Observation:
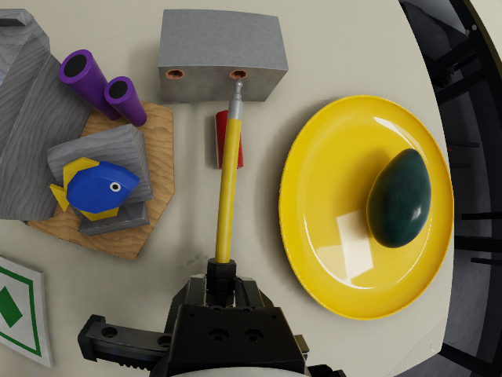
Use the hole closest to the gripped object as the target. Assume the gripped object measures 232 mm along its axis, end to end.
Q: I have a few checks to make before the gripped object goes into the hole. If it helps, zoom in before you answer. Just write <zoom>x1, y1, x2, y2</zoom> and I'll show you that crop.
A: <zoom>210, 30, 310, 130</zoom>
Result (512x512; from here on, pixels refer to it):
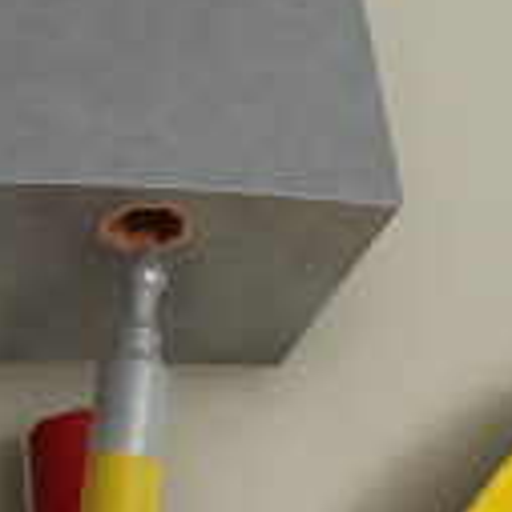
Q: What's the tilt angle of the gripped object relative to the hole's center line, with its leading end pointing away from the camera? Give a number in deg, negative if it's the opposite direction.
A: -3.4
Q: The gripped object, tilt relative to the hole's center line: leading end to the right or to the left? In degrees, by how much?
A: 10.3° right
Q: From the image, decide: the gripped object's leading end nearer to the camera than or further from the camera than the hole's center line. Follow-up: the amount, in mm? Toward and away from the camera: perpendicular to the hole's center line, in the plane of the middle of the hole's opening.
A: 0.3 mm nearer
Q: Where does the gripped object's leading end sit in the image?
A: [146, 249]
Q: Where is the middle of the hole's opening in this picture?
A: [145, 228]
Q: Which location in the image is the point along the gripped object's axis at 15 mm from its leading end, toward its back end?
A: [134, 351]
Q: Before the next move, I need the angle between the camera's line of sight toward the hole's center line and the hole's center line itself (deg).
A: 58.6
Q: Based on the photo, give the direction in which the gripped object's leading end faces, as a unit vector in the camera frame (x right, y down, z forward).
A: [0.09, -1.00, 0.03]
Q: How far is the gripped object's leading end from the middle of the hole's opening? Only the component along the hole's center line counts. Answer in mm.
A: 3.5 mm
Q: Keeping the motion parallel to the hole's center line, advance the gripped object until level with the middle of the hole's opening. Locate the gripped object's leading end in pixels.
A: [144, 227]
